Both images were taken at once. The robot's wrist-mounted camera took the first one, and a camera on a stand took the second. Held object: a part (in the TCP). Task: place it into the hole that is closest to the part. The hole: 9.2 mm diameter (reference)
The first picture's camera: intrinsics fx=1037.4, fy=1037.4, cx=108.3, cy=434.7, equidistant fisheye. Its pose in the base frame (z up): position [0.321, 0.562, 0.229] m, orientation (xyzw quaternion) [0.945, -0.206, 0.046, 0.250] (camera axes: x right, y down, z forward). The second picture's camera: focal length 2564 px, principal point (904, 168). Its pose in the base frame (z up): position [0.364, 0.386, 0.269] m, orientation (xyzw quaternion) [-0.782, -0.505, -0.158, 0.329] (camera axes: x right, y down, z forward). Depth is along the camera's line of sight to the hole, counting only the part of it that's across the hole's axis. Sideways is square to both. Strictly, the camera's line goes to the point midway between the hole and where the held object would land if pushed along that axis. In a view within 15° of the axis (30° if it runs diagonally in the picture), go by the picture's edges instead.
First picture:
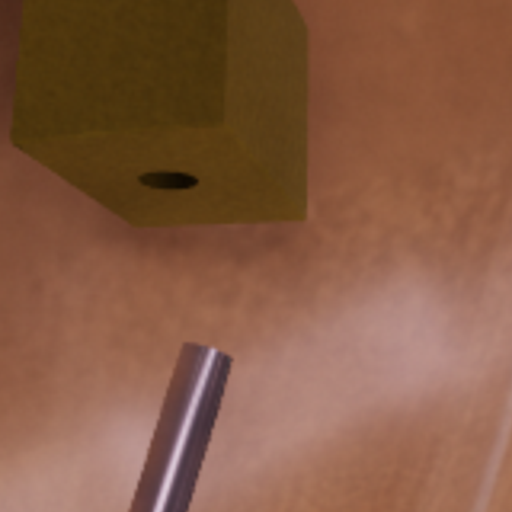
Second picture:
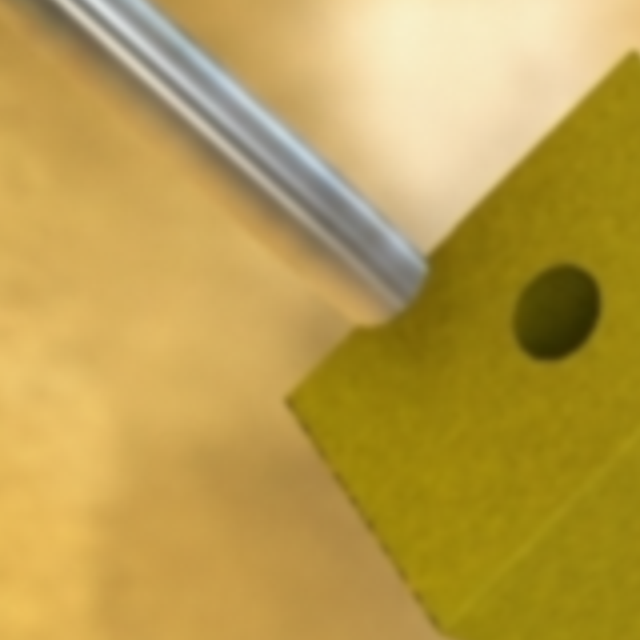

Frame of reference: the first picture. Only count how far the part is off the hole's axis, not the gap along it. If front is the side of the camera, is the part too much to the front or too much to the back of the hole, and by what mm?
Too much to the back, 1.7 mm.
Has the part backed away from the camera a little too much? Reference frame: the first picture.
Yes
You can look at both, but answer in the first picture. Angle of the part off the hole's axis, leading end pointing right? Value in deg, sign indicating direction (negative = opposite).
14
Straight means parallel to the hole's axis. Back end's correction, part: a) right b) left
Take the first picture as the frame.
a
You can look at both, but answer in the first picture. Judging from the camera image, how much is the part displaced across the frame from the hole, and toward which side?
7.2 mm toward the right
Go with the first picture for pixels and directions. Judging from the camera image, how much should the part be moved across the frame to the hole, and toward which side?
7.2 mm toward the left
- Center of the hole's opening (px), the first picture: (168, 180)
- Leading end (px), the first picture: (208, 351)
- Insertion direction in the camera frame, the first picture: [0.06, -1.00, 0.06]
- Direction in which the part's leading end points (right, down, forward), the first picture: [0.30, -0.95, 0.05]
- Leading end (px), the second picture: (387, 286)
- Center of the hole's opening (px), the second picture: (556, 312)
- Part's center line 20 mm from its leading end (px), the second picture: (222, 138)
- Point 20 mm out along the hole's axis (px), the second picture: (427, 228)
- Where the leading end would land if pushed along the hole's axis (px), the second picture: (558, 389)
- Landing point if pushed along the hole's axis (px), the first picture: (215, 186)
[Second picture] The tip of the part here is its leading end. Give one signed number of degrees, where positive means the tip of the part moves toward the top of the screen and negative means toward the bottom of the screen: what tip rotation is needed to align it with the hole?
8
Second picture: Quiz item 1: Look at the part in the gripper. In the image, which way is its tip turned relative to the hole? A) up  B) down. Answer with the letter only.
B
